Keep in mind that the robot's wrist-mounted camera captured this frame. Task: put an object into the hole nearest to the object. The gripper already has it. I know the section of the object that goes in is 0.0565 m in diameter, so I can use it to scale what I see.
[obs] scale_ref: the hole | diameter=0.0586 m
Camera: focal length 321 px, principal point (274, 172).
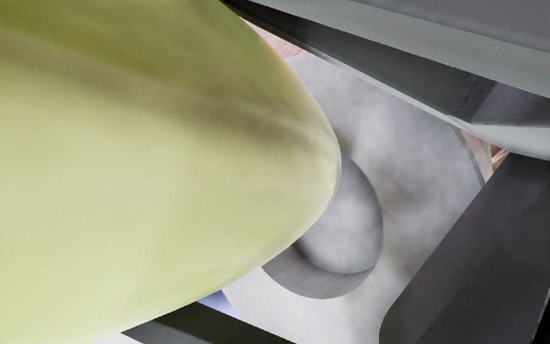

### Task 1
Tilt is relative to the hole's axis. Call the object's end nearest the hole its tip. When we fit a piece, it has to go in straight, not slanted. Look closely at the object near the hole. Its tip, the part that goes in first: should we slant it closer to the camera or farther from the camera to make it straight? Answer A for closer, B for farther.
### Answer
A

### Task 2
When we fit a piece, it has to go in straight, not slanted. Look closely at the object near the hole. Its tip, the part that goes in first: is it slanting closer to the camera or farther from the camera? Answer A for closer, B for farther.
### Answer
B

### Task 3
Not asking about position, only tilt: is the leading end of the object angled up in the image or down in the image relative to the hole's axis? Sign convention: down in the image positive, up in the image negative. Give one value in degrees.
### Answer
+9

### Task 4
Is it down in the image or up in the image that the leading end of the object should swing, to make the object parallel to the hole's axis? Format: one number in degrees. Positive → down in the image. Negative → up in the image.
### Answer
-9
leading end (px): (281, 166)
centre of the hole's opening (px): (301, 219)
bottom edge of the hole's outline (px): (326, 299)
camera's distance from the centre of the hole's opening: 11.8 cm
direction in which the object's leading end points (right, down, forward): [0.55, 0.06, 0.83]
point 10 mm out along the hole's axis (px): (286, 226)
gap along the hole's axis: 8 mm
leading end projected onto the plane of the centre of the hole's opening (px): (293, 164)
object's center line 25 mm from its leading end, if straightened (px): (231, 175)
